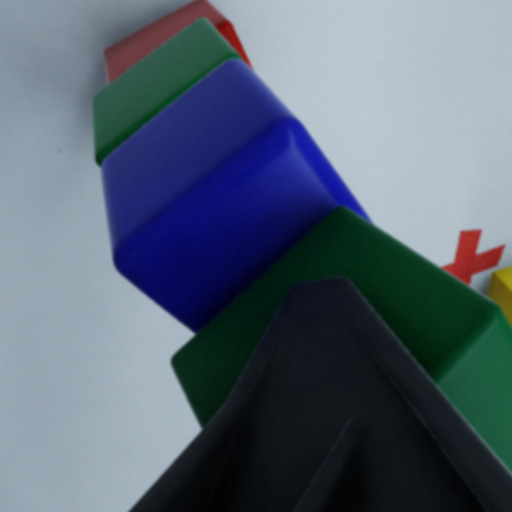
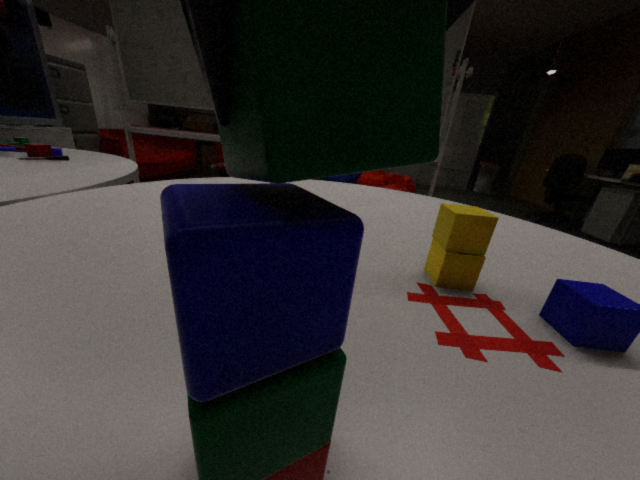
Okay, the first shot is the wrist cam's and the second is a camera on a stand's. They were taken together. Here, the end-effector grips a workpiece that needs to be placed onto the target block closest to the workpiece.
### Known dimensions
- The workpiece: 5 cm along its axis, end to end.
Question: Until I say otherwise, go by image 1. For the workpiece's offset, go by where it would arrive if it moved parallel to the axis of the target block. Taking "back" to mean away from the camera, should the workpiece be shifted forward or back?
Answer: forward

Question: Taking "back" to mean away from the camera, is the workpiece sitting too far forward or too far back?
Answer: too far back

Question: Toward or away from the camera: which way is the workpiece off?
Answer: Away from the camera

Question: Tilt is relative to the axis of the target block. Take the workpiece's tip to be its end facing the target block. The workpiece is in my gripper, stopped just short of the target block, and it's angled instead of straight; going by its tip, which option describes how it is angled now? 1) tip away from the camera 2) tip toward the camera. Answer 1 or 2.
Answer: 1

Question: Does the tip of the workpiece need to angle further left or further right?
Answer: Further right

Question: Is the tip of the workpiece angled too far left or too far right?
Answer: Too far left

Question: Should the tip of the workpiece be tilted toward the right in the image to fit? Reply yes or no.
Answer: yes

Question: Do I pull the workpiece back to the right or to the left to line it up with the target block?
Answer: left

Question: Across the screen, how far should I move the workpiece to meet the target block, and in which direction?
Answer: 0.7 mm to the left
